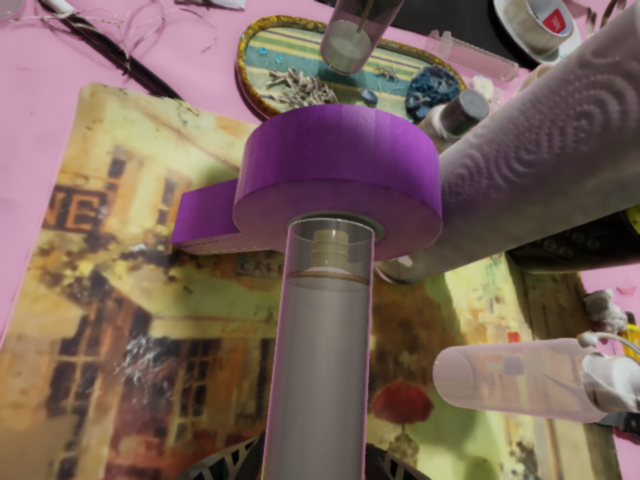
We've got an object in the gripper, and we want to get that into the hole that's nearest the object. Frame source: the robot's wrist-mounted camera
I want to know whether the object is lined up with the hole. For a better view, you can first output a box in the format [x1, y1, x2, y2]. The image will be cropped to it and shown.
[120, 100, 500, 480]
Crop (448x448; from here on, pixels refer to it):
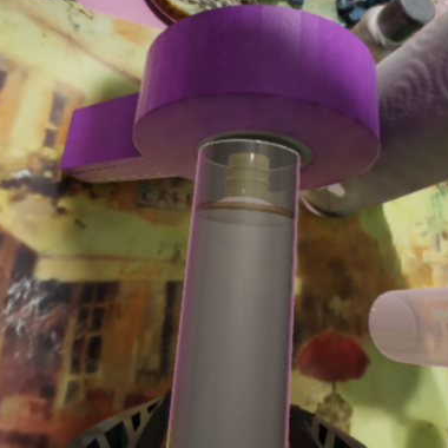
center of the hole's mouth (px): (253,155)
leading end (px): (249,156)
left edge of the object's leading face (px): (199,152)
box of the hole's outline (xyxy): [203, 134, 304, 172]
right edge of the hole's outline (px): (304,158)
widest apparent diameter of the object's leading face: 101 px
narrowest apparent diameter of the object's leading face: 30 px
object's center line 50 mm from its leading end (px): (239,279)
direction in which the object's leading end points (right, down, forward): [0.08, -0.96, 0.27]
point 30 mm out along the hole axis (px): (249,223)
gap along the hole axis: 2.7 mm
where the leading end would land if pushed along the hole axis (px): (249,150)
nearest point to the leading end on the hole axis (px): (253,161)
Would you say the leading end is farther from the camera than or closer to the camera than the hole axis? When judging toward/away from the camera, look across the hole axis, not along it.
closer
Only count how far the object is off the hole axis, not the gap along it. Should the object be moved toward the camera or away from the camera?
away from the camera
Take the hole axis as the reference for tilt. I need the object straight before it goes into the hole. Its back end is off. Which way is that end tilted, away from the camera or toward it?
Away from the camera.
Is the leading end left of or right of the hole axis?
left
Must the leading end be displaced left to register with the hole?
no
